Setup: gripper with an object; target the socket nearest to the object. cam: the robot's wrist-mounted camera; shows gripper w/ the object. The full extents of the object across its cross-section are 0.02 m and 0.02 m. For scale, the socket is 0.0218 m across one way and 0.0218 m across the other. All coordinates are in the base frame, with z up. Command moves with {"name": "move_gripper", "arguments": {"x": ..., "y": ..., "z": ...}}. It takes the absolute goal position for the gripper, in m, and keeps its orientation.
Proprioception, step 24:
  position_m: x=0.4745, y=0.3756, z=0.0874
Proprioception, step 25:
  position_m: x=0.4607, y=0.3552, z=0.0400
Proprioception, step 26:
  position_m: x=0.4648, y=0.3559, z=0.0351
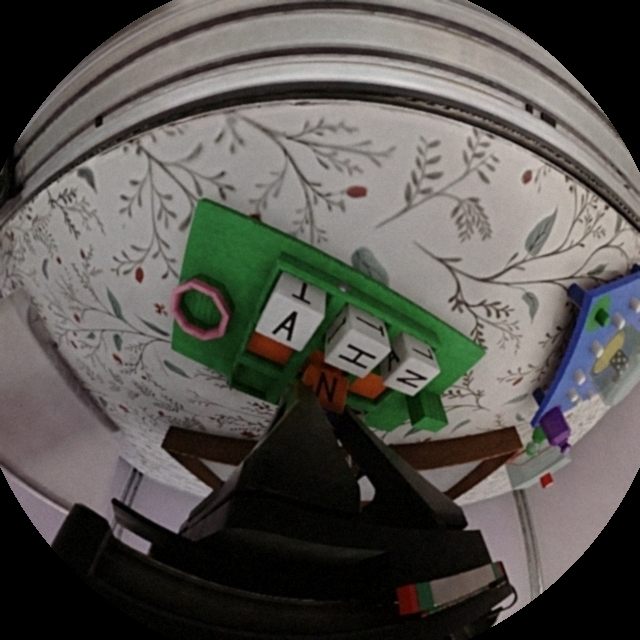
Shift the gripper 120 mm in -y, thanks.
{"name": "move_gripper", "arguments": {"x": 0.4648, "y": 0.2359, "z": 0.0351}}
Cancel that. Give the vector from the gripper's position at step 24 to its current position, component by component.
x=-0.0097, y=-0.0197, z=-0.0523
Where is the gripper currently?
x=0.4648, y=0.3559, z=0.0351
